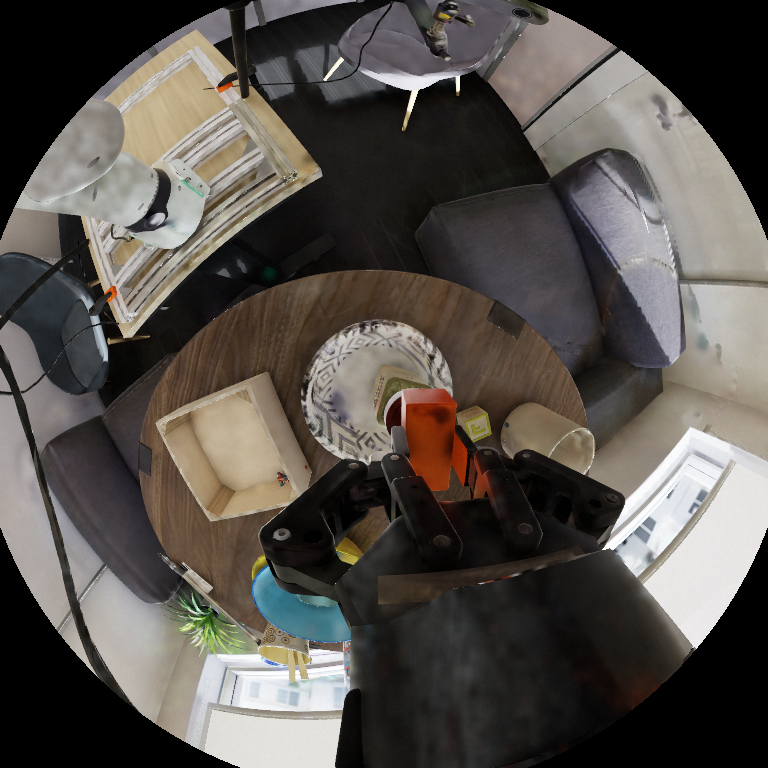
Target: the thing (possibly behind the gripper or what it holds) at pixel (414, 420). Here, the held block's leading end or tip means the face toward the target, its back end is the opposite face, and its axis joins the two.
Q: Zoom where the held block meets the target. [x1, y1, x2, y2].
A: [360, 360, 490, 490]
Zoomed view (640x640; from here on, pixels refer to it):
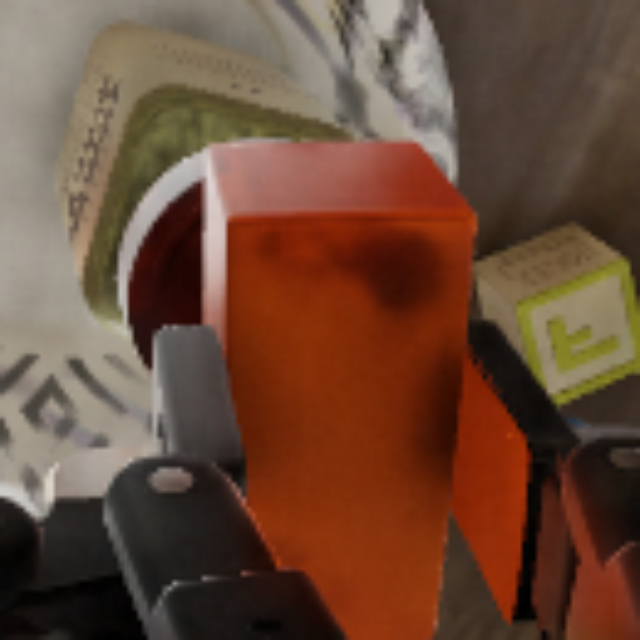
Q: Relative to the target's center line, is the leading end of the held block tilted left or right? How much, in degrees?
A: Right, 4.9°
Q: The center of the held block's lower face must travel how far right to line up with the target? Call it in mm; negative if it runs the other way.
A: -1
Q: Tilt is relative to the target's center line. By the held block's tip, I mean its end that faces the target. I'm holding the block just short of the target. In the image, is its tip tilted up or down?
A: Up
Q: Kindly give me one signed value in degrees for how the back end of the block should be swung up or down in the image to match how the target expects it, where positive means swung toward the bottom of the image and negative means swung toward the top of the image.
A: -3.0°
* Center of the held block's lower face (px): (306, 347)
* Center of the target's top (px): (270, 296)
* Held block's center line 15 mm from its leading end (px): (323, 397)
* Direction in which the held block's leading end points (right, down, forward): [-0.02, -0.27, 0.96]
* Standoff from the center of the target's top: 21 mm
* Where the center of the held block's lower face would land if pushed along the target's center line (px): (274, 296)
